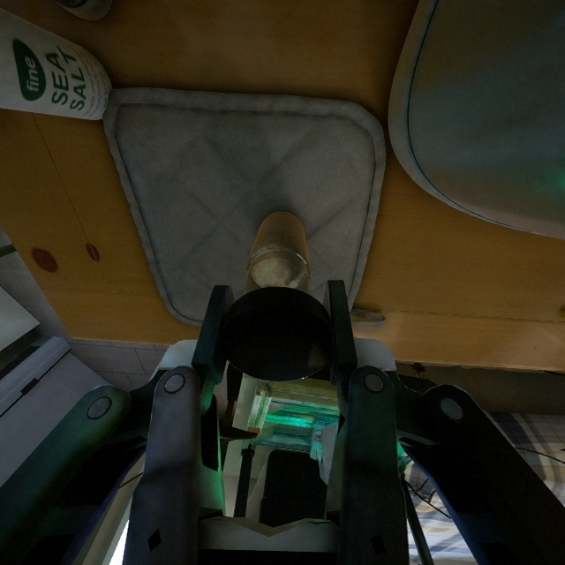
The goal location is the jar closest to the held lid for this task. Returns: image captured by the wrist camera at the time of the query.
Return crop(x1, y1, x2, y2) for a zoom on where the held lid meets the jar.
crop(170, 230, 340, 400)
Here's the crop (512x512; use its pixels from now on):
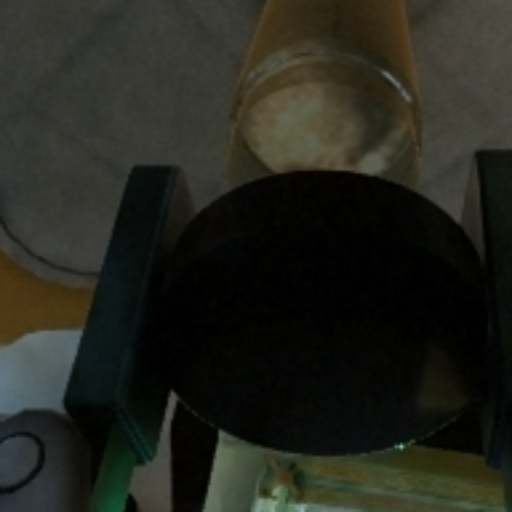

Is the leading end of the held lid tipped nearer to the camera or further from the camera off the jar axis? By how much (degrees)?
nearer, 2.7°

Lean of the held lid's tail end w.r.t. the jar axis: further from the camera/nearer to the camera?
further

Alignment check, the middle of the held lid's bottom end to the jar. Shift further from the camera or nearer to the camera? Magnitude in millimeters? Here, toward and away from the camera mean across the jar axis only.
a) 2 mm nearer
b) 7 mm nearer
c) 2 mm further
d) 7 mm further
c

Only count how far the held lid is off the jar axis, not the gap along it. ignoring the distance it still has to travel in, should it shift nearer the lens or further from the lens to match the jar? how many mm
further from the lens, 2 mm

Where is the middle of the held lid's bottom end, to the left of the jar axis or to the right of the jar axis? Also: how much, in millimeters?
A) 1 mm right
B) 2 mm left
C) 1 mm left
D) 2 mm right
D
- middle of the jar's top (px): (322, 170)
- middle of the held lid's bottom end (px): (325, 295)
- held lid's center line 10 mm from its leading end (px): (322, 354)
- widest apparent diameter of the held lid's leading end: 316 px
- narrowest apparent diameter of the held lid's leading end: 226 px
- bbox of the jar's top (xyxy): [226, 83, 419, 246]
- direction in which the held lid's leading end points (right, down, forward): [0.02, -0.56, 0.83]
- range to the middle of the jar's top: 12.4 cm
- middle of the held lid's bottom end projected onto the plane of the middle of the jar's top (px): (335, 161)
